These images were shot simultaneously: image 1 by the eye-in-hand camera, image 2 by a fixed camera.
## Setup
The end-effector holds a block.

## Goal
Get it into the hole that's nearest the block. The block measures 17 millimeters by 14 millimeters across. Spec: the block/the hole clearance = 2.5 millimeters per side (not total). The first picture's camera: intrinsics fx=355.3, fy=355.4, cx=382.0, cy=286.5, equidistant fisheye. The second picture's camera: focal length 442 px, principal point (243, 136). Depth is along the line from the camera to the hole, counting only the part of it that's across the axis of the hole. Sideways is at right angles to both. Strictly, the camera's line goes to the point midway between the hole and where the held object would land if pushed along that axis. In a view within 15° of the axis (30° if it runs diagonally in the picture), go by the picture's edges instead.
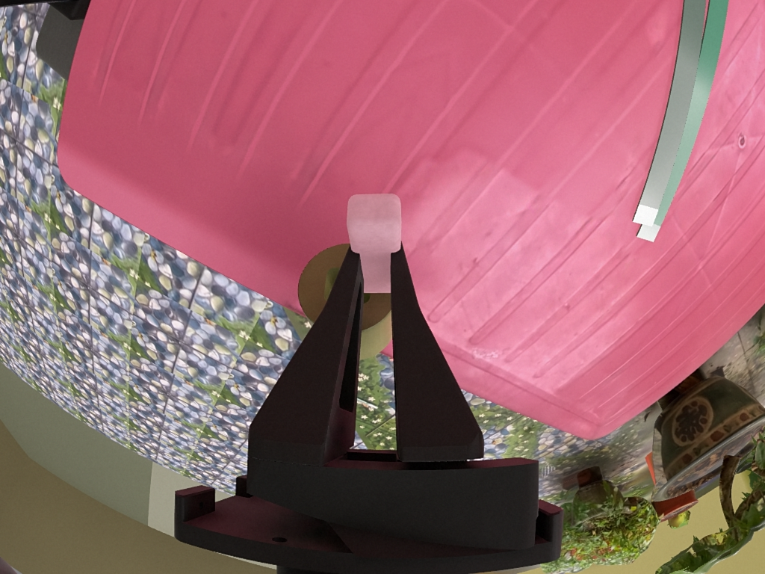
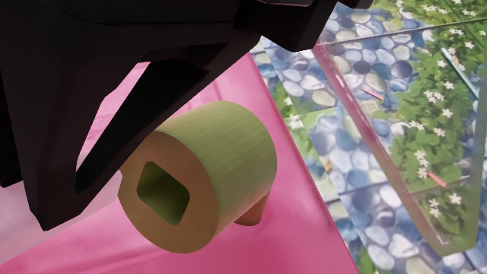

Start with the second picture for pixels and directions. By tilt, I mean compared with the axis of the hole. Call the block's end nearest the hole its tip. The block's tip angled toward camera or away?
away
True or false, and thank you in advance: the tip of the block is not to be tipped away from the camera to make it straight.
True
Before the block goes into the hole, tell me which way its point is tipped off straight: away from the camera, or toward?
Away
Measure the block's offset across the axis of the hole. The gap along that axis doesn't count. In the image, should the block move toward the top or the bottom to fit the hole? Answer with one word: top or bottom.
bottom
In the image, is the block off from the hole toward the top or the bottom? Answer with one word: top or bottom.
top
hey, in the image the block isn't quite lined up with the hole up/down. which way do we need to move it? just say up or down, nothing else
down
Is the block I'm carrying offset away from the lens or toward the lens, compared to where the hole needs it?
It's offset away from the lens.
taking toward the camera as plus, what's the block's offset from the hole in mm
-3.9 mm
